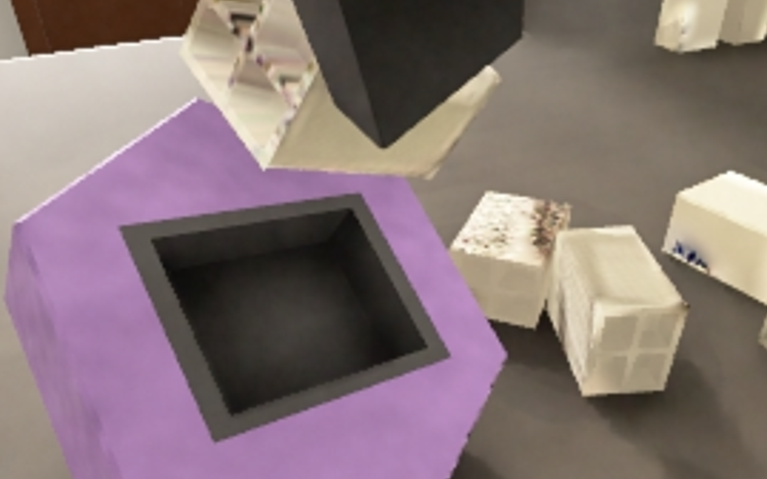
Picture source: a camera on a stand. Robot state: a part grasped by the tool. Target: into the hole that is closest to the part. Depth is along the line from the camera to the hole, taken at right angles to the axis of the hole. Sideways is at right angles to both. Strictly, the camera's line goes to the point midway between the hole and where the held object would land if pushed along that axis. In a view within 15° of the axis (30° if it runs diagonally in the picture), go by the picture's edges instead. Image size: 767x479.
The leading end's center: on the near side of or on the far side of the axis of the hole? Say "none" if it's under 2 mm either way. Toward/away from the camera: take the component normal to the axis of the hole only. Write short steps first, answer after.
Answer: Leading end at (313, 122), hole at (299, 297)
Gap along the axis ≈ 16.8 mm
Pushed straight in, it lands at (259, 215)
Its miss has a component of 46.5 px to the far side
Scale that way ≈ 6.19 px/mm
Offset = 46.5 / 6.19 = 7.5 mm
Final answer: far side
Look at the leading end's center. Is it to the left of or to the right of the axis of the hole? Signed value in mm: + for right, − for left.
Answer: -9.5
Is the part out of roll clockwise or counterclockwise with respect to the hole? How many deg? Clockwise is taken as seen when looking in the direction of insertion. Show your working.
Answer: Across its leading end, its midline runs from (273, 71) to (357, 176)
Matched to the hole, that would run from (273, 71) to (357, 176)
So it's rolled about 0°
Final answer: 0°
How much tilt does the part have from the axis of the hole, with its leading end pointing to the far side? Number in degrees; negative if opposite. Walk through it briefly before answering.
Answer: If it were straight, the part would be seen about 51° from end-on
It's seen about 67° from end-on
Its tail end leans 67 - 51 = 16° to the far side, so its leading end points to the near side
Final answer: -16
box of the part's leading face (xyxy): [178, 53, 429, 181]
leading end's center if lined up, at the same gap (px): (362, 215)
